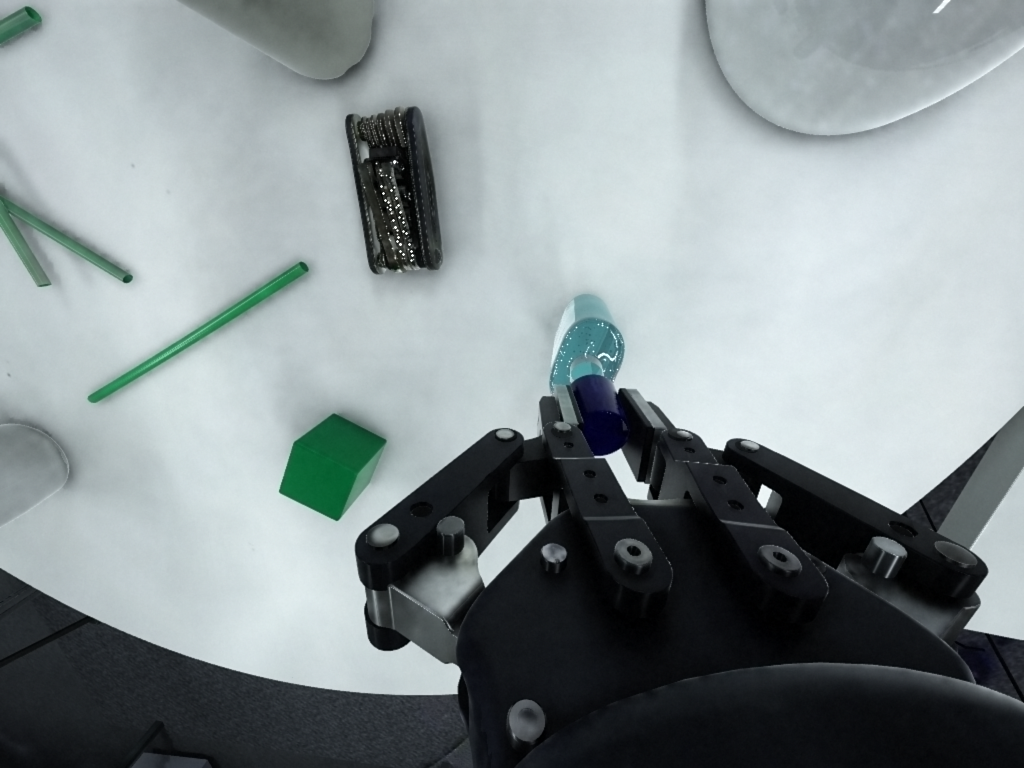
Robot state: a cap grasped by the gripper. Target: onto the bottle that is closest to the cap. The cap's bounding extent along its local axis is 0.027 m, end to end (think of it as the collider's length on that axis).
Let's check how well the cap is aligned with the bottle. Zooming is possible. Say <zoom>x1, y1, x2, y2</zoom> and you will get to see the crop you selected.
<zoom>550, 320, 690, 460</zoom>
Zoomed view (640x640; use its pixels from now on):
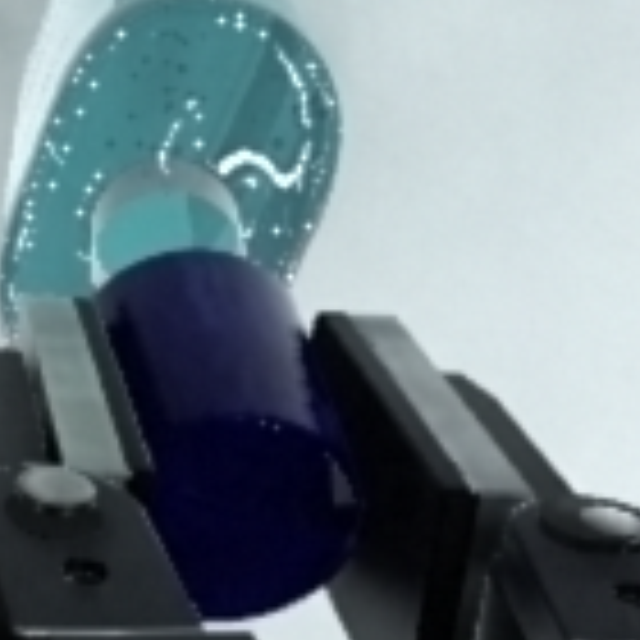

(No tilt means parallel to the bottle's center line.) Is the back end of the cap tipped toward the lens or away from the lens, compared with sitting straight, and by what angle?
Away from the lens, 14°

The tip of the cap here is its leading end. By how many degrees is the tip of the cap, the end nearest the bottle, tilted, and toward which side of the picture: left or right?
3° to the left

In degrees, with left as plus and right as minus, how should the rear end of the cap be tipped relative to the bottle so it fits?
+3°

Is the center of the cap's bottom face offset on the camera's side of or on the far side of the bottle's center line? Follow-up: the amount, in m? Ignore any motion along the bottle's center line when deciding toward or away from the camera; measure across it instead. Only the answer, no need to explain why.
far side, 0.0063 m

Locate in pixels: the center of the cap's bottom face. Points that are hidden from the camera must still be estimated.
[186, 343]

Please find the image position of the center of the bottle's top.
[163, 232]

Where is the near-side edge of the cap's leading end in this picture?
[177, 247]

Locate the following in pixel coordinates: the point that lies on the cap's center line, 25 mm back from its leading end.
[223, 513]

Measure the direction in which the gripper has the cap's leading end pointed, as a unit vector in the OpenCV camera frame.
[0.04, -0.55, 0.83]

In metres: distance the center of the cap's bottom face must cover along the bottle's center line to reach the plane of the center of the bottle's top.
0.0155 m

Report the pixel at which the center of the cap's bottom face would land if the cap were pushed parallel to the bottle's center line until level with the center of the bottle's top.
[180, 288]

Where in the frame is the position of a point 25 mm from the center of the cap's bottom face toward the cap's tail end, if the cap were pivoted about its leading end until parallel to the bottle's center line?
[199, 454]

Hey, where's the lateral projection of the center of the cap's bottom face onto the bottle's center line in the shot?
[168, 283]
